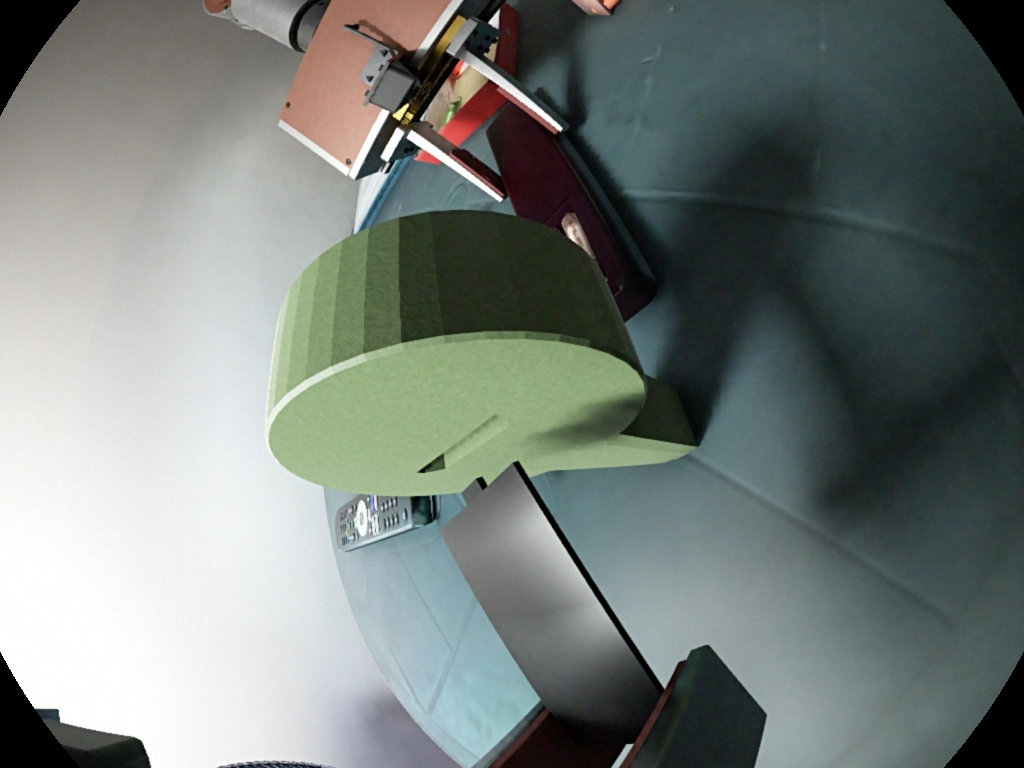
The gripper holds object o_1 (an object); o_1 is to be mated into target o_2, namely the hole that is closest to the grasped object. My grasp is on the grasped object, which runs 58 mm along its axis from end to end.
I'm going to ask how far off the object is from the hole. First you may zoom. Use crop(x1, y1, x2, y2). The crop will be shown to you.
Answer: crop(300, 268, 800, 768)
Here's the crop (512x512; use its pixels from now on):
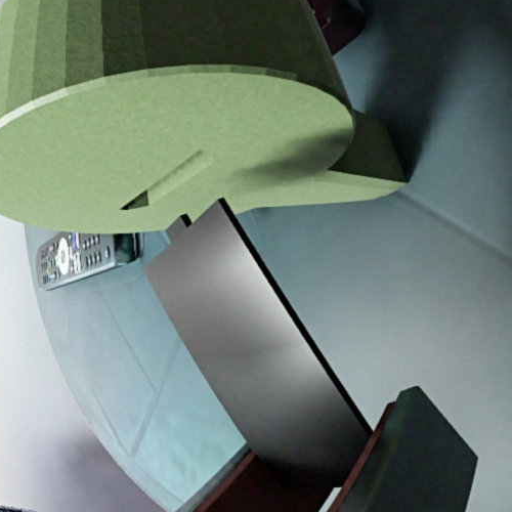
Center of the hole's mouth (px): [165, 185]
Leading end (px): [175, 222]
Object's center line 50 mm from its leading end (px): [319, 451]
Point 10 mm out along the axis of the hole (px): [174, 237]
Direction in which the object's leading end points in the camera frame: [-0.50, -0.77, 0.39]
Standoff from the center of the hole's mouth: 7.4 mm
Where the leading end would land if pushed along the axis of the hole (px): [169, 184]

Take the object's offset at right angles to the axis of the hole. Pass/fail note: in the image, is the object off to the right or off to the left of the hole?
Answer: Off to the right

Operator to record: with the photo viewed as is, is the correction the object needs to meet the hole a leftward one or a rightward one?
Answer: Leftward

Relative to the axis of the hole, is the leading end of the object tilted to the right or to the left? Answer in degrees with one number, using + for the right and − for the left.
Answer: -19

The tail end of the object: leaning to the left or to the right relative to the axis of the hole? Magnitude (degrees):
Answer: Right, 19°
